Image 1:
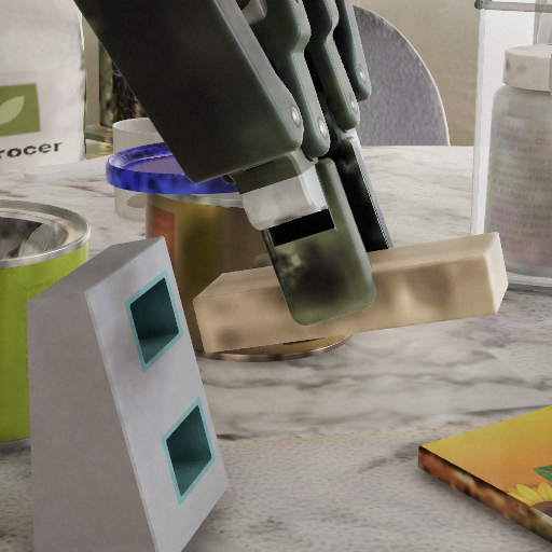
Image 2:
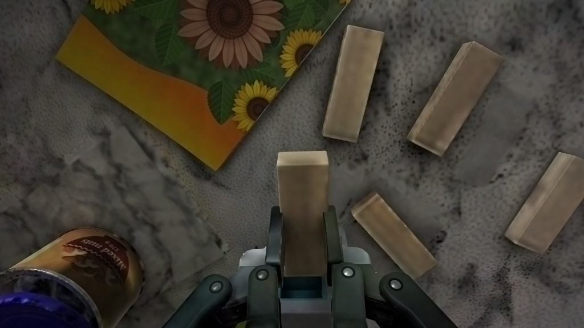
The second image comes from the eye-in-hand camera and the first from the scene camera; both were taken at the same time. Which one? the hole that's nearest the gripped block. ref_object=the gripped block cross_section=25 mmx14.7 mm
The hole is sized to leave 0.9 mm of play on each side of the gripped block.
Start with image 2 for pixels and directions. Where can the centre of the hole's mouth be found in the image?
(301, 287)

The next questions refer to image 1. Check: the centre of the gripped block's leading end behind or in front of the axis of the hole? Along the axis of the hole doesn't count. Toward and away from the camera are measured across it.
In front

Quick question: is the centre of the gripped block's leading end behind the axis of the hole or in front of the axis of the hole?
In front

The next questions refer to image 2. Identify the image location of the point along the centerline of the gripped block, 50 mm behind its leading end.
(303, 199)

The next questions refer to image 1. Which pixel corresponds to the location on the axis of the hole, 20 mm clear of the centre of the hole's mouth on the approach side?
(224, 308)

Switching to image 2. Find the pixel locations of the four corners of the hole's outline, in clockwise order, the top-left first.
(281, 277), (321, 276), (323, 298), (279, 298)

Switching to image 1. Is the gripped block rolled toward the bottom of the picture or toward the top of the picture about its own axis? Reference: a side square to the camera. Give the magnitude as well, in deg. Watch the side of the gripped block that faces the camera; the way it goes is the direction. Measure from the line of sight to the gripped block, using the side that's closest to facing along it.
Down, 14°

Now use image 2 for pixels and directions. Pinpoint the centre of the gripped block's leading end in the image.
(305, 267)

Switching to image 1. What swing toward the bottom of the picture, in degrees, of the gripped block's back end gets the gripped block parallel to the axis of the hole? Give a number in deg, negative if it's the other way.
-1

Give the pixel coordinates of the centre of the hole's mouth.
(155, 319)

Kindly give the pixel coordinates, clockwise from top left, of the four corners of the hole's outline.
(129, 305), (164, 276), (179, 332), (145, 364)

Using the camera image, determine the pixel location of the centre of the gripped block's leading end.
(212, 312)

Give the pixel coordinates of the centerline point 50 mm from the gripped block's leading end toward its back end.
(397, 286)

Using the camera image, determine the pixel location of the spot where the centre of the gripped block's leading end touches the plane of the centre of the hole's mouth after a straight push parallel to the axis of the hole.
(151, 322)

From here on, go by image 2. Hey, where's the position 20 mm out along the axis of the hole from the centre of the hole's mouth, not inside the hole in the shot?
(300, 264)

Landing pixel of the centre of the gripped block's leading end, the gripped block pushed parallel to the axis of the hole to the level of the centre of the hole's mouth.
(306, 287)

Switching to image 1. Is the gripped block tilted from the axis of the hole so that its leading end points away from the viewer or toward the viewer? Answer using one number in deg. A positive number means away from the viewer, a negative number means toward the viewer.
0
